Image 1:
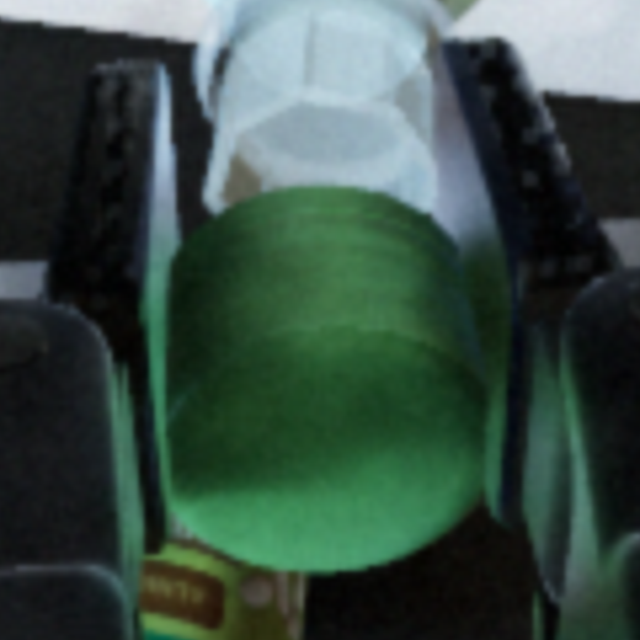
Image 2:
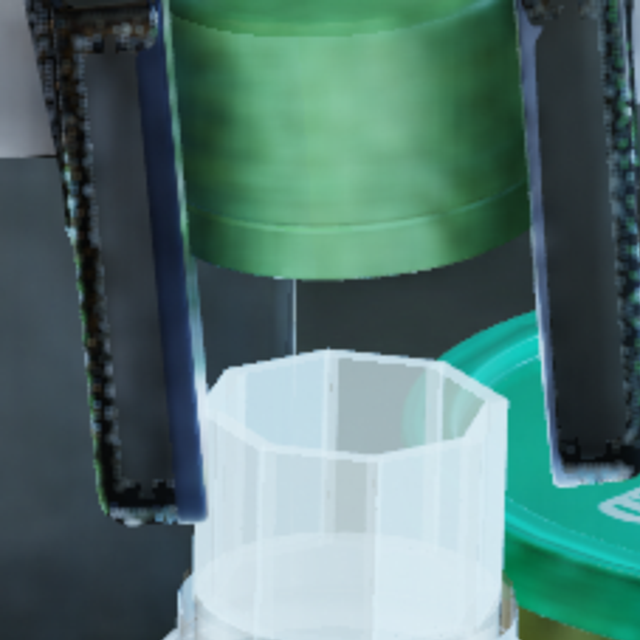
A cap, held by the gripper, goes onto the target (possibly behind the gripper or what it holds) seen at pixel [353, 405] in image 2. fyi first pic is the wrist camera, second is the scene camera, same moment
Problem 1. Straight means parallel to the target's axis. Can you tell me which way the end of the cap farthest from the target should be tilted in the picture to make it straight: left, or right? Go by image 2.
Right
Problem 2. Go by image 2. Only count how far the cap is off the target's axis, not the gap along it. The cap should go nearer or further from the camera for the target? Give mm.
Nearer, 4 mm.
